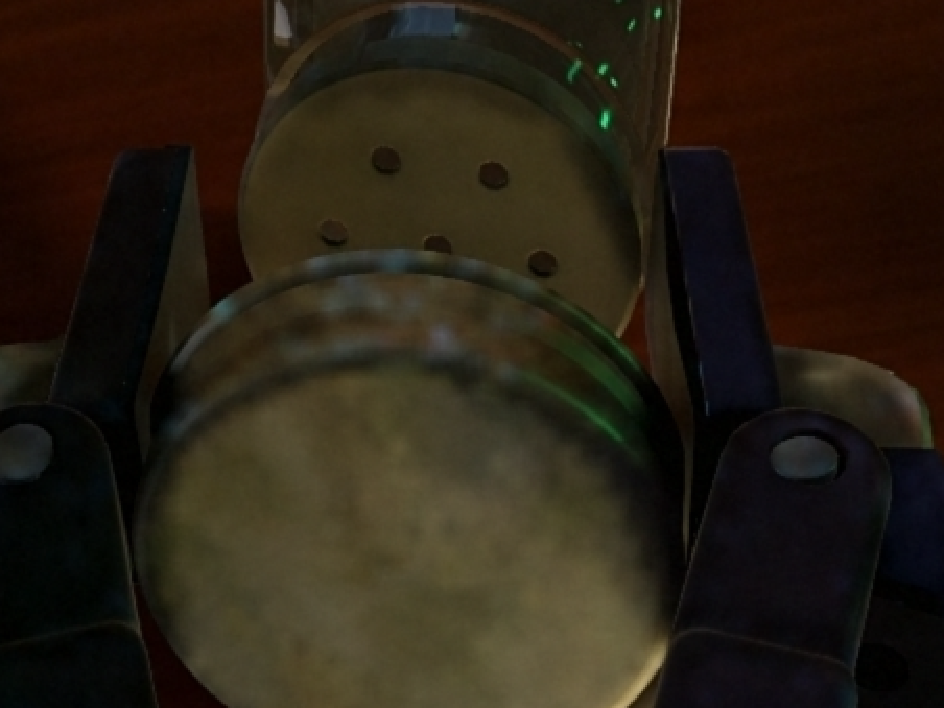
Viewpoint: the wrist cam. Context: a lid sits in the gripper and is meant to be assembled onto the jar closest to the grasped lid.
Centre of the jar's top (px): (435, 250)
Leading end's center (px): (417, 478)
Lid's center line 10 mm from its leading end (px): (415, 561)
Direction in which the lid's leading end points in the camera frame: [0.04, -0.49, 0.87]
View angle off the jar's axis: 34°
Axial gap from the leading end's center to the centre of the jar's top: 0.0339 m
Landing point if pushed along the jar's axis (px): (455, 255)

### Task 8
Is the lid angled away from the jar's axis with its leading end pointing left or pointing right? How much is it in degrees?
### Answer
5° left

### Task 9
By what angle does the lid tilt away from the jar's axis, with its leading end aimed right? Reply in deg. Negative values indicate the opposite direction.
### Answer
-5

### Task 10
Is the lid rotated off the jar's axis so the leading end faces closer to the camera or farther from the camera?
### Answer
Farther

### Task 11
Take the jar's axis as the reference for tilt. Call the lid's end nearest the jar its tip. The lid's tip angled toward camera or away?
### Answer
away

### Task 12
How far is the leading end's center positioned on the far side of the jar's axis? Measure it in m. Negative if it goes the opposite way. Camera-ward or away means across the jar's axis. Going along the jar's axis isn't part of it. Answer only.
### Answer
0.0002
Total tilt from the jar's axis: 5°
